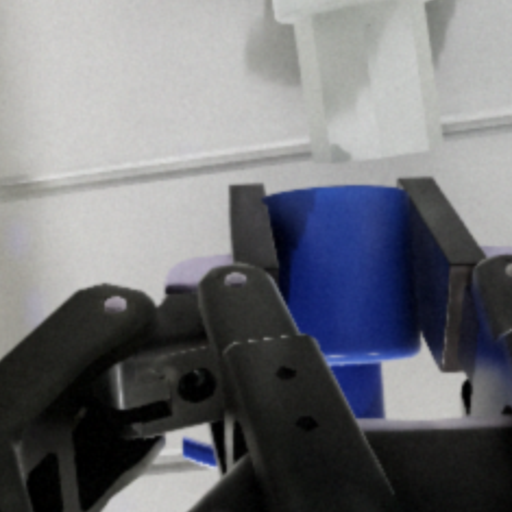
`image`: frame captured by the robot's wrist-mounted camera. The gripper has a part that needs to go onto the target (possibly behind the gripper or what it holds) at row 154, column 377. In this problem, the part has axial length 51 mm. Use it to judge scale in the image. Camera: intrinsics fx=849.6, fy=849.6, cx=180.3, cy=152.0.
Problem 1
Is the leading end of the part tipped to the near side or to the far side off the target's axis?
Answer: Far side
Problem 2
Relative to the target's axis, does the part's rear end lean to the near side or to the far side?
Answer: Near side
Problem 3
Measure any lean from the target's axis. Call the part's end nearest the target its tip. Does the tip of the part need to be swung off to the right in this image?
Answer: No.
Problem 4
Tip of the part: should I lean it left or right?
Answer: Left.
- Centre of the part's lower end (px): [331, 197]
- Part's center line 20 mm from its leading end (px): [339, 299]
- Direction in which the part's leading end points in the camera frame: [-0.03, -0.98, 0.21]
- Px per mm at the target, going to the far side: 0.3
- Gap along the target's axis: 7 mm
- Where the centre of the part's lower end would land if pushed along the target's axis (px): [326, 161]
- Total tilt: 14°
